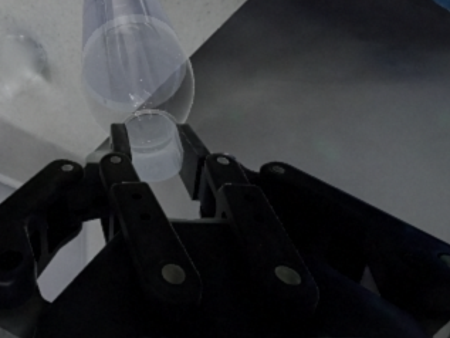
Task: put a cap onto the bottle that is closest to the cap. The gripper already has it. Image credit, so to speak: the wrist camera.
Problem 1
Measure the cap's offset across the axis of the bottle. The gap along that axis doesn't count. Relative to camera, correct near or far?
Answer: Far
